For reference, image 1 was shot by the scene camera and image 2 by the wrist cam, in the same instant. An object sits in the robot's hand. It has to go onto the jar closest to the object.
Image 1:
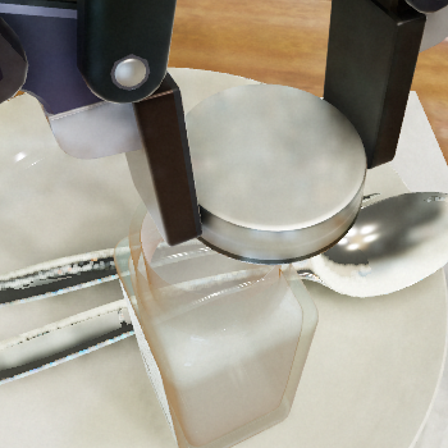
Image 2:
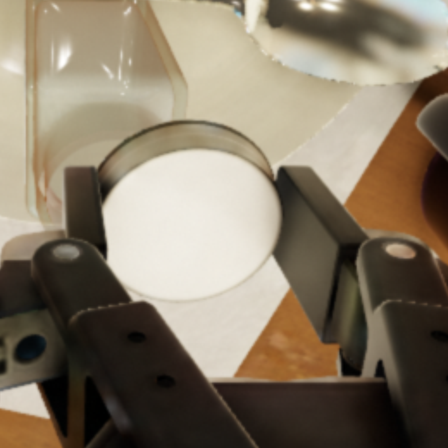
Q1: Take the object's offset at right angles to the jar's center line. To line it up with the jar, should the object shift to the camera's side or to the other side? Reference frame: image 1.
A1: the camera's side
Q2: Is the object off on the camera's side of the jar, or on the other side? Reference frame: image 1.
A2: the other side
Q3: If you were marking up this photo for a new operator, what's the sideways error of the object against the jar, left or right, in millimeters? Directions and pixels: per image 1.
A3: Right, 11.7 mm
